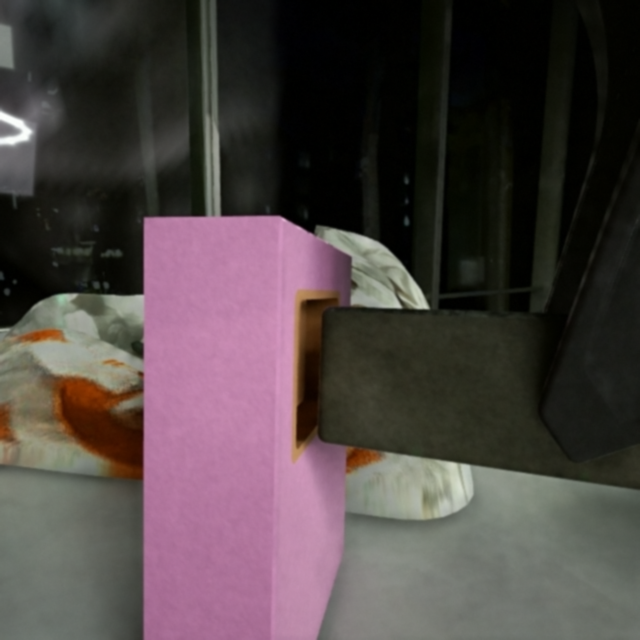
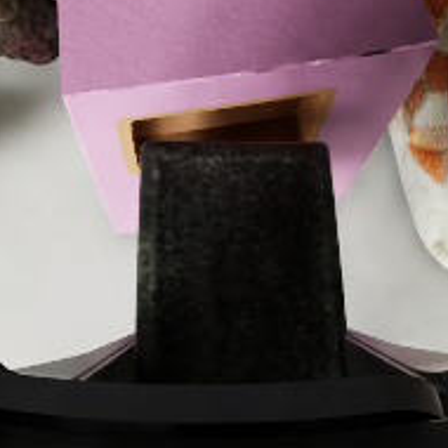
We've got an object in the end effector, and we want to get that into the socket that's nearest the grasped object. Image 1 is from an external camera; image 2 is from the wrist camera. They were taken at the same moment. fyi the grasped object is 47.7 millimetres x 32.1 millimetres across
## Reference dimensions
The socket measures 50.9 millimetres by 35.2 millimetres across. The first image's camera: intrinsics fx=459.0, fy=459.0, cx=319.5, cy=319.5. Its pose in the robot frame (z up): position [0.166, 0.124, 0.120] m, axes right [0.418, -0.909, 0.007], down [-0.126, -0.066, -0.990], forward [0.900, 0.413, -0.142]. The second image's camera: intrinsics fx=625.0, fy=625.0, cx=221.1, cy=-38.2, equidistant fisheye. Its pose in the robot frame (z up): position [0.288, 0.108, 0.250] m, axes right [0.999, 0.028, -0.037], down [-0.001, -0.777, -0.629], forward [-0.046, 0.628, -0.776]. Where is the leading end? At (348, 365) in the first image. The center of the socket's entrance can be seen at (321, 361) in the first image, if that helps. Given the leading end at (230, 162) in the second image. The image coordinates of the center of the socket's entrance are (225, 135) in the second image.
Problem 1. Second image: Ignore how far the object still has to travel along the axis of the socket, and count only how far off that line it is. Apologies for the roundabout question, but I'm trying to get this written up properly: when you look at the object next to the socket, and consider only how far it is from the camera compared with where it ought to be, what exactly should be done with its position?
Move it closer to the camera
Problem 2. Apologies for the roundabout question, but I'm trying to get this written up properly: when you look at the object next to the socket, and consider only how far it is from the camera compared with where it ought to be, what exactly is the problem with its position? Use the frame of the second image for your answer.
It's too far from the camera
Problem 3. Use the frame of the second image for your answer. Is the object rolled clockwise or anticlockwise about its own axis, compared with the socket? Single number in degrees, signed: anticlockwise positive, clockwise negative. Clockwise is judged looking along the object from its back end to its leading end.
-2.5
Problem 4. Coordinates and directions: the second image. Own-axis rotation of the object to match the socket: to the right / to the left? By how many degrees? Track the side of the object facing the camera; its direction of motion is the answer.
left, 2.5°
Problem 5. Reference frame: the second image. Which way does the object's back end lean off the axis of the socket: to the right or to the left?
left
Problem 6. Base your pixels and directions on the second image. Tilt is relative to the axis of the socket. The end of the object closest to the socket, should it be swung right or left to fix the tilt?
It should be swung left.
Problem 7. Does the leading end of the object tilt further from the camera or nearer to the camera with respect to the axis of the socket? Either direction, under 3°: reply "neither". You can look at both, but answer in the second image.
neither
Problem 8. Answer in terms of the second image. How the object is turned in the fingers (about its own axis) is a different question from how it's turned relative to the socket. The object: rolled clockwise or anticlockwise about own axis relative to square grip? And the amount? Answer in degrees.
clockwise, 6.2°
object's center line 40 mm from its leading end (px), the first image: (502, 377)
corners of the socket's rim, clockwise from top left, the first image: (298, 299), (338, 297), (335, 401), (295, 452)
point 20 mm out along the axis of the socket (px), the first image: (392, 365)
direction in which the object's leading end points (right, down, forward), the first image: [-0.93, -0.04, 0.37]
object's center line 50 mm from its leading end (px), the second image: (236, 345)
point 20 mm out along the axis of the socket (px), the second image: (239, 203)
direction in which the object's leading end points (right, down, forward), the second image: [-0.02, -0.76, 0.64]
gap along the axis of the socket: 8 mm
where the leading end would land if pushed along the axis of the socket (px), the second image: (225, 136)
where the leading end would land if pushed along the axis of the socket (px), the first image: (320, 363)
